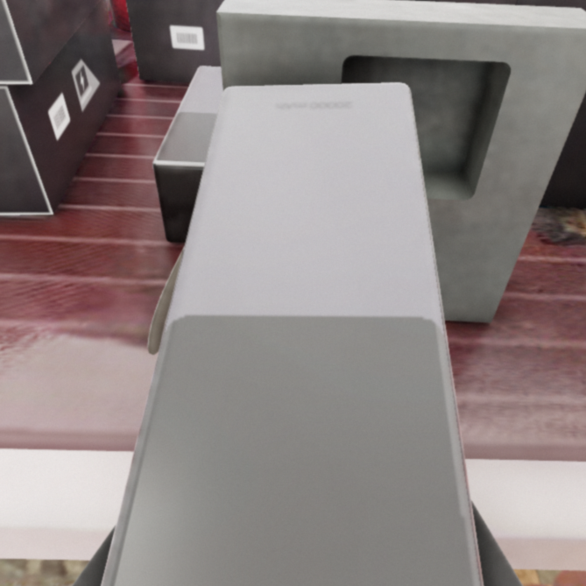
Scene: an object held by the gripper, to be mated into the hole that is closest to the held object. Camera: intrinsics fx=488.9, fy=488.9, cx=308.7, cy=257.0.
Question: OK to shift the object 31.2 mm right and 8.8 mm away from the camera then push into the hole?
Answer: No. Swing the object's tail end 11.9° toward the camera, pivoting on its leading end. Roll it 4.1° clockwise, as seen from its tail end. Then make that move, and guide it straight in.

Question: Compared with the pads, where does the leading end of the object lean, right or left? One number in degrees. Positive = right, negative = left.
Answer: 1.4

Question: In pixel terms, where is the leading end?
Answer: (318, 151)

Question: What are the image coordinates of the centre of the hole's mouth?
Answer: (414, 134)

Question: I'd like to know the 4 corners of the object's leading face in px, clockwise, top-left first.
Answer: (223, 83), (409, 79), (393, 205), (249, 206)

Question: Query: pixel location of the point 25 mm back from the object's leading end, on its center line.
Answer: (316, 211)

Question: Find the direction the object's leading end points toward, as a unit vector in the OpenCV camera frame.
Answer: [0.04, -0.80, 0.60]

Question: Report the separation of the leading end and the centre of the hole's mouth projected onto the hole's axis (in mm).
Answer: 19.5

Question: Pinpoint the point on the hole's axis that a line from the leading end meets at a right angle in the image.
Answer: (421, 163)
